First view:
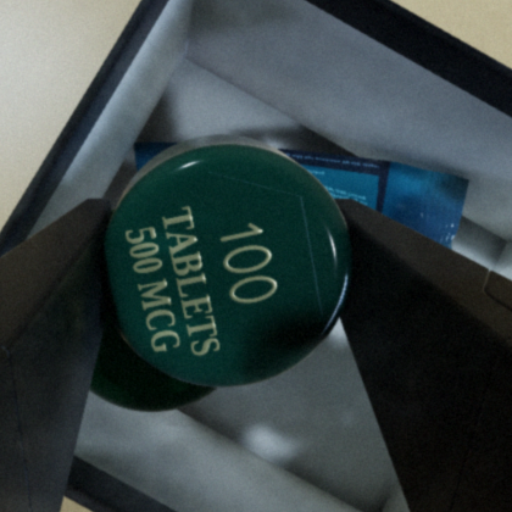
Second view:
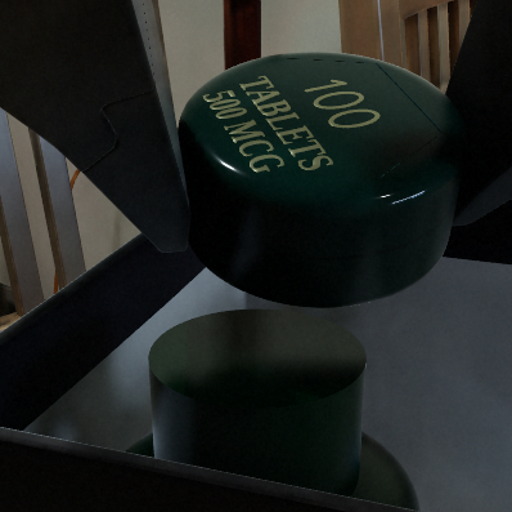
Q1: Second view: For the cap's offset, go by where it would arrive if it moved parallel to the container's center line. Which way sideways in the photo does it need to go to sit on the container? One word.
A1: left
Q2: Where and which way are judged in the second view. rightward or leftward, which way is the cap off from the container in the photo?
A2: rightward
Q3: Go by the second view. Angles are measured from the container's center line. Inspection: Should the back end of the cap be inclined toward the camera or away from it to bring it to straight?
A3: The back end should be inclined 17° away from the camera.
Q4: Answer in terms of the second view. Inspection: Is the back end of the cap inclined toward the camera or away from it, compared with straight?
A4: The back end is inclined 17° toward the camera.
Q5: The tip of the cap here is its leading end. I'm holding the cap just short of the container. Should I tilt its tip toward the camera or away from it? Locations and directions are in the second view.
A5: Toward the camera.
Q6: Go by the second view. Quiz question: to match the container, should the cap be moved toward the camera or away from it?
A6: Toward it
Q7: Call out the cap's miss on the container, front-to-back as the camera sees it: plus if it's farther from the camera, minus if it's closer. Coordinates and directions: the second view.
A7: +16.8 mm
